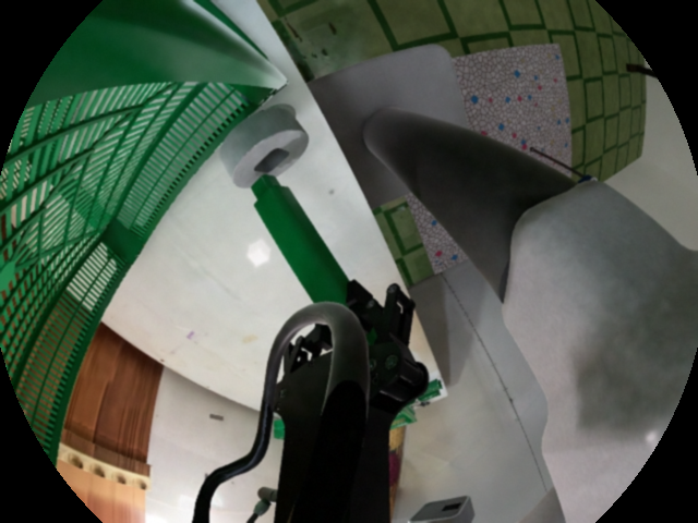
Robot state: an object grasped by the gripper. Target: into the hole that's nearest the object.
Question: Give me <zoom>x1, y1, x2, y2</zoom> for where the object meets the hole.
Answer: <zoom>210, 140, 360, 290</zoom>
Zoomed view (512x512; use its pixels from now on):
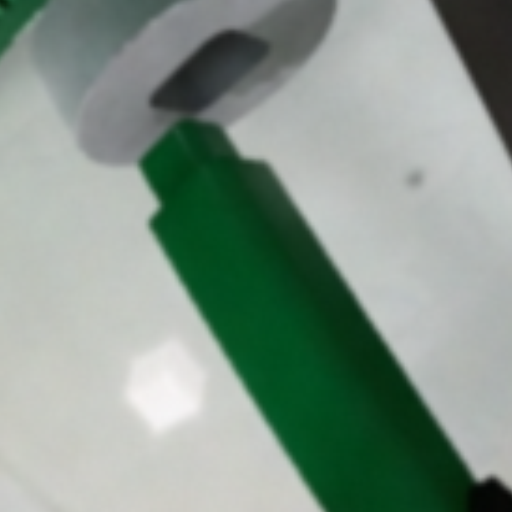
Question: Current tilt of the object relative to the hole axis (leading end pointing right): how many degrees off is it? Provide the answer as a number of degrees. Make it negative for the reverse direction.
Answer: +1
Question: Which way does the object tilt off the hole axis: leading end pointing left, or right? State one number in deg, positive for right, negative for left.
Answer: +1
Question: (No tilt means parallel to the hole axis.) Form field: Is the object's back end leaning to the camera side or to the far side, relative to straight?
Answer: The back end leans 5° to the camera side.
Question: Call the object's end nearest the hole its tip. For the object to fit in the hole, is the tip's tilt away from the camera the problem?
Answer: Yes
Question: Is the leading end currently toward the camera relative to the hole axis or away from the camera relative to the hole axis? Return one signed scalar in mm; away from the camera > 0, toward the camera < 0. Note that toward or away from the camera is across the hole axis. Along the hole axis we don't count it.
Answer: +4
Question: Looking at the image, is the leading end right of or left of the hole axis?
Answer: left
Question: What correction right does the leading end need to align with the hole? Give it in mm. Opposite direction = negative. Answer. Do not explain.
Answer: +14
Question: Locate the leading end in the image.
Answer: (179, 144)
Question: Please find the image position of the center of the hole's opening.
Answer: (211, 73)
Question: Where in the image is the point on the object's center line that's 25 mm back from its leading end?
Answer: (235, 236)
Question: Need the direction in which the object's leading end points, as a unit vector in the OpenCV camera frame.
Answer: [-0.55, -0.84, 0.03]
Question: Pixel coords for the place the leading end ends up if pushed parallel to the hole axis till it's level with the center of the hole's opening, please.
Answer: (161, 117)
